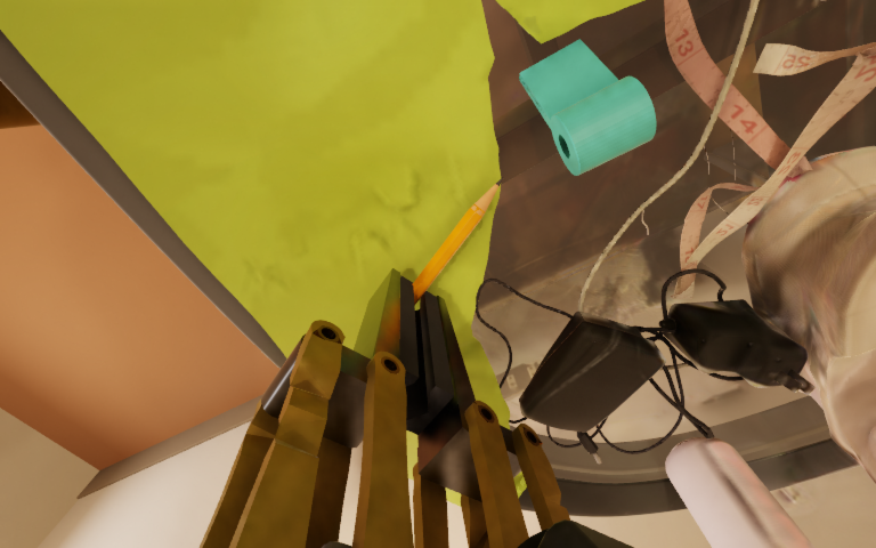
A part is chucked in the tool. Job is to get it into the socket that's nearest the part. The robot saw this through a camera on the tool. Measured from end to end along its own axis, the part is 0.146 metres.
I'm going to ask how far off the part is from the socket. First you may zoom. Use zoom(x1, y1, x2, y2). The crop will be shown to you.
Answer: zoom(420, 80, 610, 270)
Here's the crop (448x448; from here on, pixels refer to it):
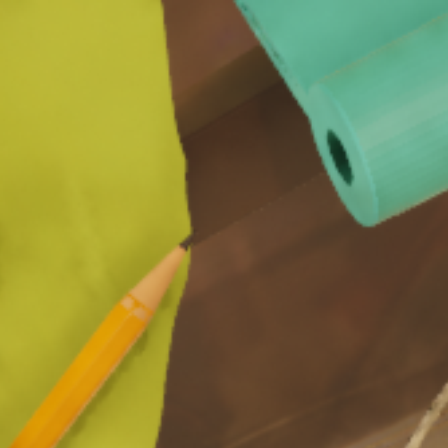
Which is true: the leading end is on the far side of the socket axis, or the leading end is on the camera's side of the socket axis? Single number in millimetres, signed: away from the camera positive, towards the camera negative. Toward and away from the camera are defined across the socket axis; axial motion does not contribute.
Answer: 0
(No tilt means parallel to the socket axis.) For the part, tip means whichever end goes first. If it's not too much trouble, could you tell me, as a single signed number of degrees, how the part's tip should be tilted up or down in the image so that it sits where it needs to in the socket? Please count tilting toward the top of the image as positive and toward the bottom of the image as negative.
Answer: -27°
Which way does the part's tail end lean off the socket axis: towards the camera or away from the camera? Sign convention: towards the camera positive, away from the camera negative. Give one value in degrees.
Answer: -2
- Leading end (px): (195, 230)
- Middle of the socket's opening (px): (339, 157)
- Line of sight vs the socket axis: 77°
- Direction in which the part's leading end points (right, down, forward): [0.59, -0.76, -0.28]
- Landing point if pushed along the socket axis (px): (340, 157)
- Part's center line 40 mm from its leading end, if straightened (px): (0, 329)
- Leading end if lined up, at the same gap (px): (195, 230)
